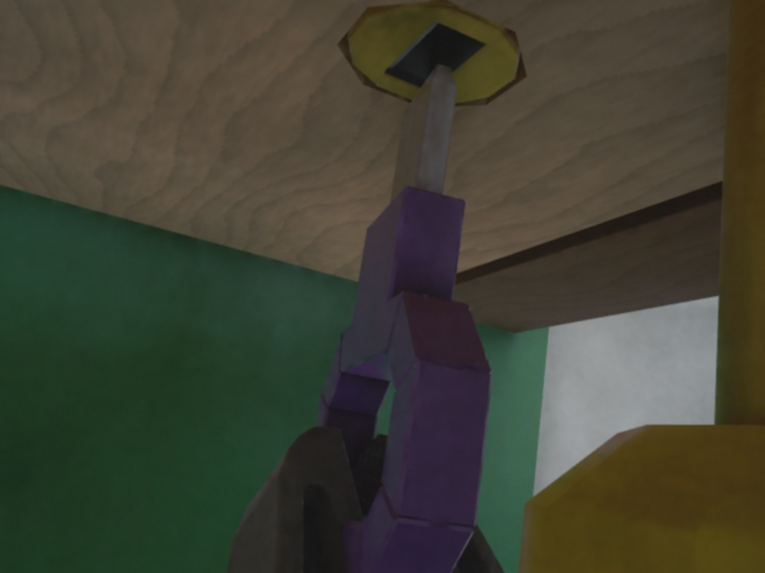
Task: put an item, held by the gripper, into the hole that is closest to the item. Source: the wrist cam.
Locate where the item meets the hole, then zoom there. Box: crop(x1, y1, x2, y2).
crop(270, 0, 650, 380)
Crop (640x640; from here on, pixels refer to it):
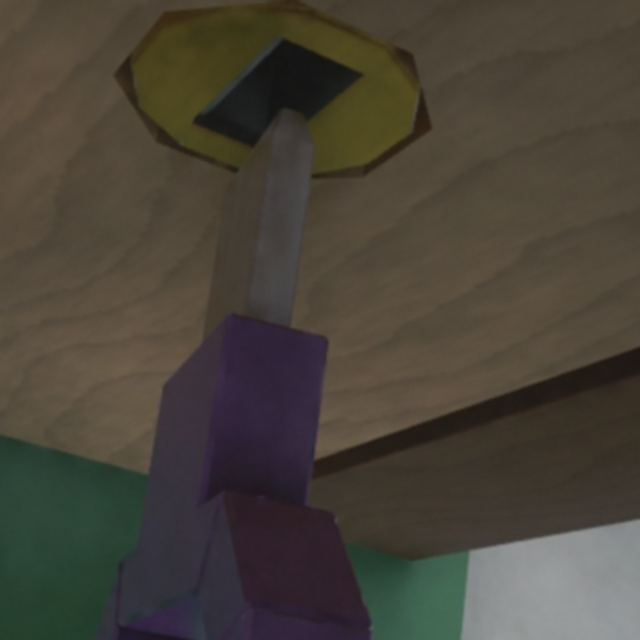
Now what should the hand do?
Twist the item 11.2° clockwise, as seen from its back end. Then slide it straight in.
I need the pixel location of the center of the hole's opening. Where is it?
(272, 99)
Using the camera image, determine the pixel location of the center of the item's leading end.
(273, 136)
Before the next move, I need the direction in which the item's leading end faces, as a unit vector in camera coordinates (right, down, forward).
[0.15, -0.96, 0.25]
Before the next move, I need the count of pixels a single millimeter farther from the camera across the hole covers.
8.7
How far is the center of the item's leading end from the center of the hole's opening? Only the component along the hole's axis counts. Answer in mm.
2.5 mm
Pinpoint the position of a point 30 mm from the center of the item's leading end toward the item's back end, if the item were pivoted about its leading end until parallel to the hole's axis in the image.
(198, 603)
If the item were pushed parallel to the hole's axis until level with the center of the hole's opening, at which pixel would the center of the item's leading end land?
(278, 102)
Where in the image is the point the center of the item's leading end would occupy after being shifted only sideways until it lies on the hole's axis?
(266, 134)
